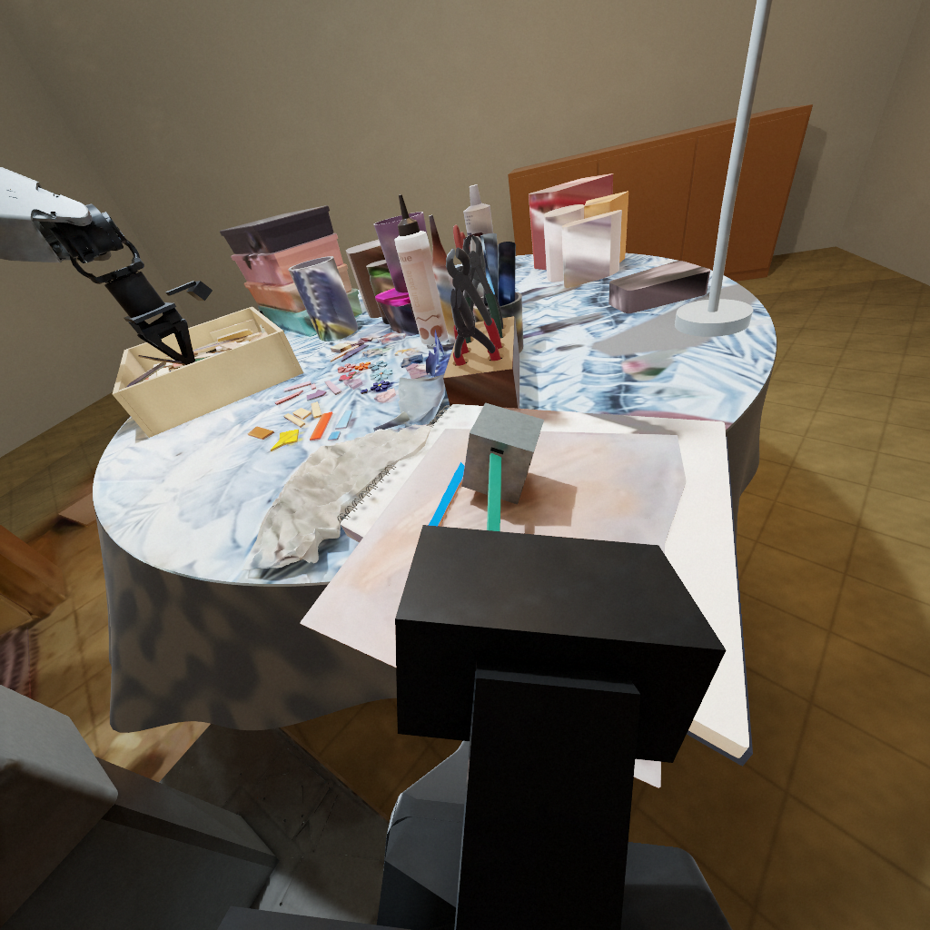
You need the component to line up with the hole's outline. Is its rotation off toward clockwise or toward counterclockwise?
It's off toward clockwise.
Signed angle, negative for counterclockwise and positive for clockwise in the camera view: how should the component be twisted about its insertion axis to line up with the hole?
-15°
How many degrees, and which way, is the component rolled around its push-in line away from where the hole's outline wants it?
15° clockwise.
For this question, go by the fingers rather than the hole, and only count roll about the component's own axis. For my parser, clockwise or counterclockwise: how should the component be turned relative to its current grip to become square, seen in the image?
counterclockwise
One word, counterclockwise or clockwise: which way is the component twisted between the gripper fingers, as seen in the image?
clockwise
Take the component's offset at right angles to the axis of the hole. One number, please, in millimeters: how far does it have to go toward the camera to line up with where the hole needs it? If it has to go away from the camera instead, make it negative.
+1.8 mm
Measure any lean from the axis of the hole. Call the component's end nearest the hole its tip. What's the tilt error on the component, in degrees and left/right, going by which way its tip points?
14° left
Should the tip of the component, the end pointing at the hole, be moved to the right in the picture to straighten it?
Yes
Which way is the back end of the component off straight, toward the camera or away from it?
Toward the camera, by 4°.
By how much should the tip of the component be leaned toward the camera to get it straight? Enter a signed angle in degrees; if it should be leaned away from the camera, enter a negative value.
4°
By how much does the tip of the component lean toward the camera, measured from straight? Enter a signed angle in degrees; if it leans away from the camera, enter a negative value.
-4°
